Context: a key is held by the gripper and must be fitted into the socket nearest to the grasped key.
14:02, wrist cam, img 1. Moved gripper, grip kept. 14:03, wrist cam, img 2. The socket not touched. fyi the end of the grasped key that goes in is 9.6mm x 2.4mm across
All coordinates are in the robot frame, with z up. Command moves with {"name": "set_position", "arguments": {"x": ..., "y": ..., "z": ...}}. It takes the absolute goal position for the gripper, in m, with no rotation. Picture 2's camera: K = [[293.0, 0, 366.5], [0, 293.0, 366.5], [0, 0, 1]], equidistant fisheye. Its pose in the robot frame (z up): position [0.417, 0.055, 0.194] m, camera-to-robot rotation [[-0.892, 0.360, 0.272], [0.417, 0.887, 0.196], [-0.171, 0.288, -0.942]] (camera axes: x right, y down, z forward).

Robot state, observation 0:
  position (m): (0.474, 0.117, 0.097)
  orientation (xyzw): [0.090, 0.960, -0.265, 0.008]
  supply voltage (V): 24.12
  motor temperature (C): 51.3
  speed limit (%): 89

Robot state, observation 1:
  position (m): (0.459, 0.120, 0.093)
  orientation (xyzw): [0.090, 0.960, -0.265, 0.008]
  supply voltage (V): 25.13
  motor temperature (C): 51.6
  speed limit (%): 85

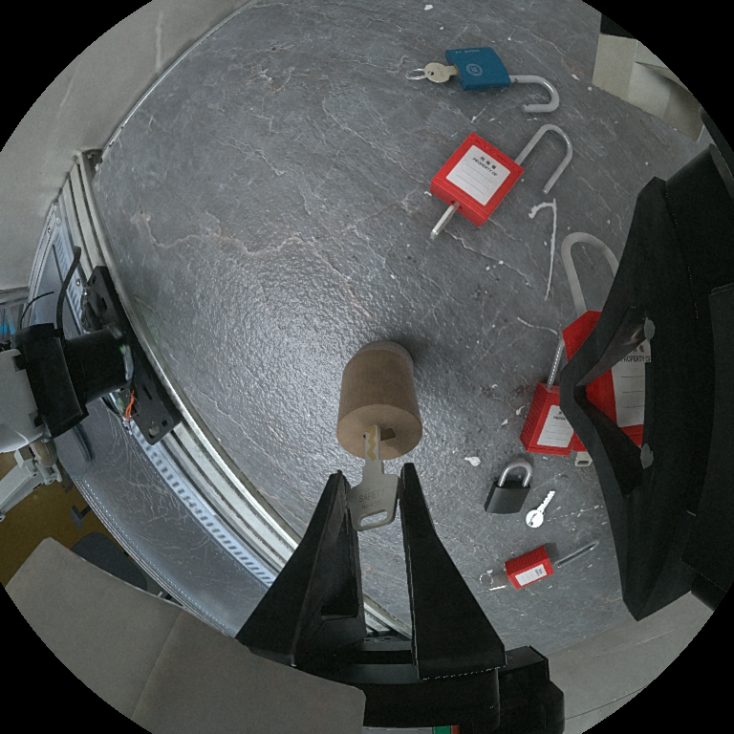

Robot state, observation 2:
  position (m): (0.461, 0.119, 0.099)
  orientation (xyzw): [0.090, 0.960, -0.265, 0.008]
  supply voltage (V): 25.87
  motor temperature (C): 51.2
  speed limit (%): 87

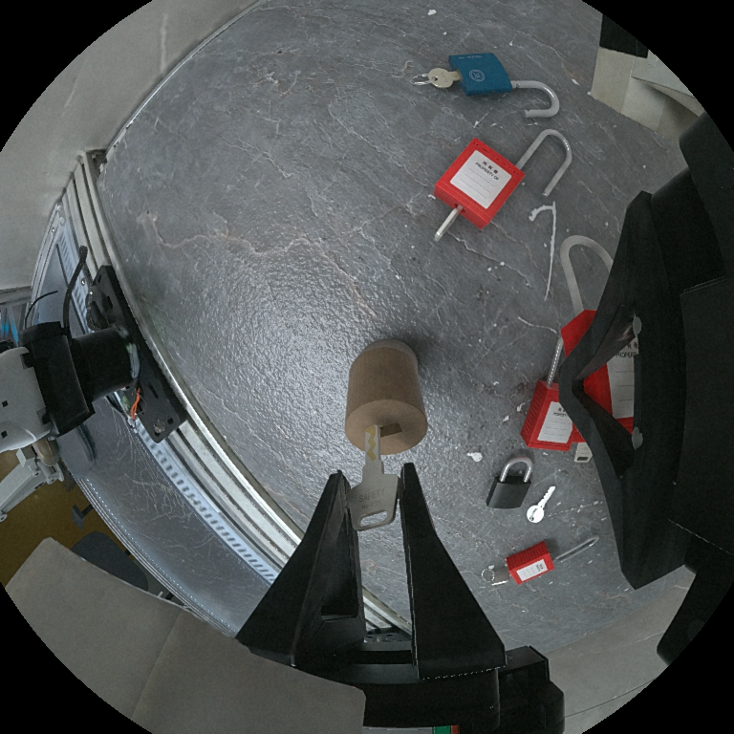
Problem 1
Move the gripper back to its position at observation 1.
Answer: {"name": "set_position", "arguments": {"x": 0.459, "y": 0.120, "z": 0.093}}
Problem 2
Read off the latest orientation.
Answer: [0.090, 0.960, -0.265, 0.008]
